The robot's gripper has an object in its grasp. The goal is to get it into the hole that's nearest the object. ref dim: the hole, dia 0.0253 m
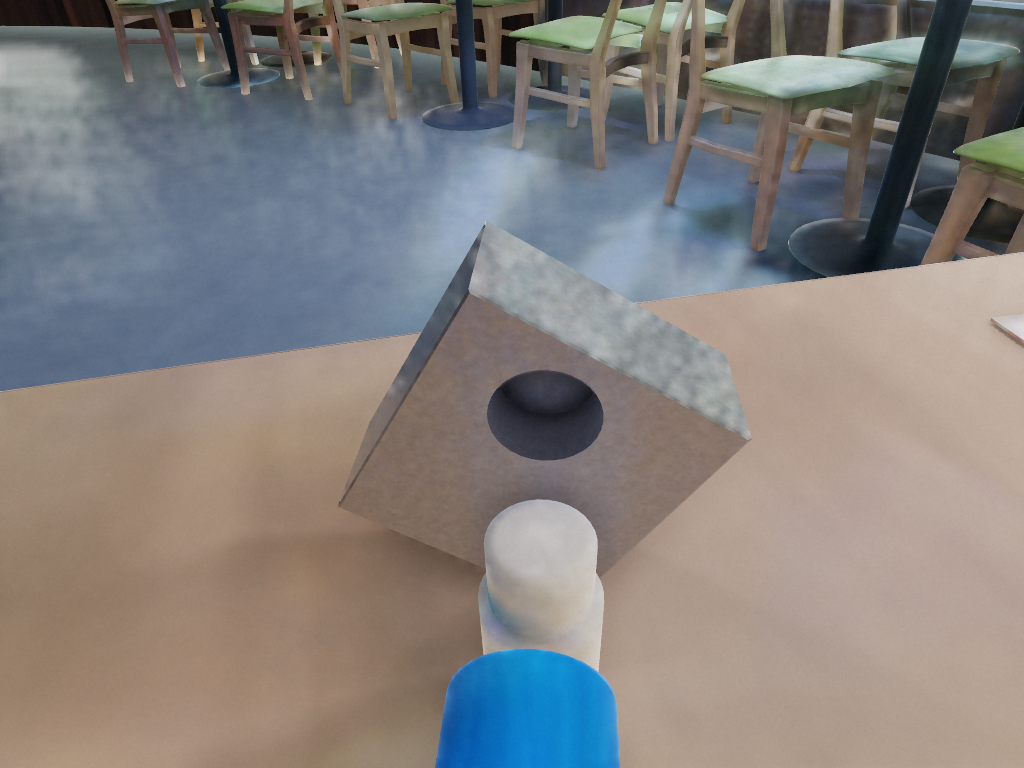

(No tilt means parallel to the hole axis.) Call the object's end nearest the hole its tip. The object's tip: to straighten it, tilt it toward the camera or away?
Toward, by 4°.
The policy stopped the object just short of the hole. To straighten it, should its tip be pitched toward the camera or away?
Its tip should be pitched toward the camera.
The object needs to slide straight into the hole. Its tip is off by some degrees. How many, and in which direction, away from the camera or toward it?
4 degrees, away from the camera.
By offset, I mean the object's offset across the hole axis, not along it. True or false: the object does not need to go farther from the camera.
True
